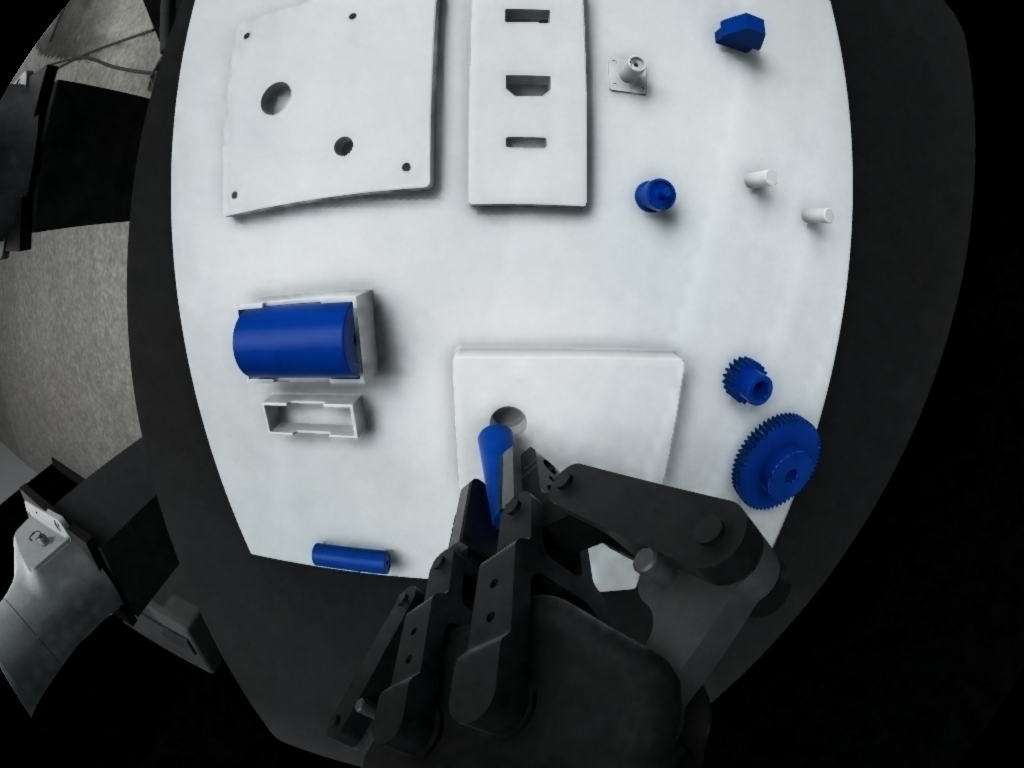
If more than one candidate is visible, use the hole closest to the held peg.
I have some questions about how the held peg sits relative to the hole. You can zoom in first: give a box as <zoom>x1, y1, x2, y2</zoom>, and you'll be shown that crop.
<zoom>420, 380, 540, 500</zoom>
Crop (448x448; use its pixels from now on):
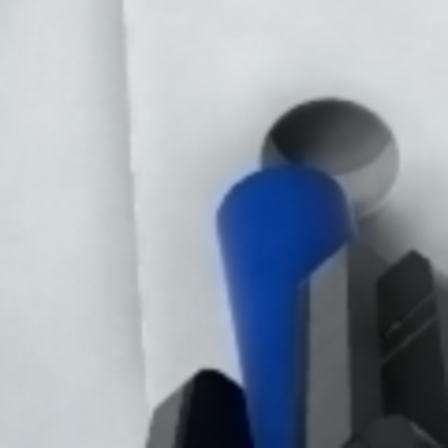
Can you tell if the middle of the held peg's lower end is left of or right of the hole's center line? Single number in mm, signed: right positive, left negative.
-5
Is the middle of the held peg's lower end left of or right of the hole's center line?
left
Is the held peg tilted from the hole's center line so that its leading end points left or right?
left
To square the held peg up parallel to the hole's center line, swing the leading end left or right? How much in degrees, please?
10° right
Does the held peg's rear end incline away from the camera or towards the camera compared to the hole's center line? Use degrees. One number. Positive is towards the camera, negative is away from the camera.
-9
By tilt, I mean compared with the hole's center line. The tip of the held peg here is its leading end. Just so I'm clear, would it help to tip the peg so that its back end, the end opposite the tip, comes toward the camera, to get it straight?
Yes
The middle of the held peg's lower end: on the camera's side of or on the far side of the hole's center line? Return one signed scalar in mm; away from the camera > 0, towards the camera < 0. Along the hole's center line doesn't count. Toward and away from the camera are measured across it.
+5
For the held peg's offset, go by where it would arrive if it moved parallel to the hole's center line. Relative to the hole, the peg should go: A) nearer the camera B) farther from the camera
A
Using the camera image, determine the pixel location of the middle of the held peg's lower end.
(282, 217)
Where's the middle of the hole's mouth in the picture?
(330, 162)
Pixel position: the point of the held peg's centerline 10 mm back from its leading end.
(295, 269)
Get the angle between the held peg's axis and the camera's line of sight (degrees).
38
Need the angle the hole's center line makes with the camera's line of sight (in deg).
26
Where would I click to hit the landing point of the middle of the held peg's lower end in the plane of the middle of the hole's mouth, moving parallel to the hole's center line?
(284, 196)
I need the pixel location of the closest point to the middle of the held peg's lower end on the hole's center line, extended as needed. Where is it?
(329, 183)
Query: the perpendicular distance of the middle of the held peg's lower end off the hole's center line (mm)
7
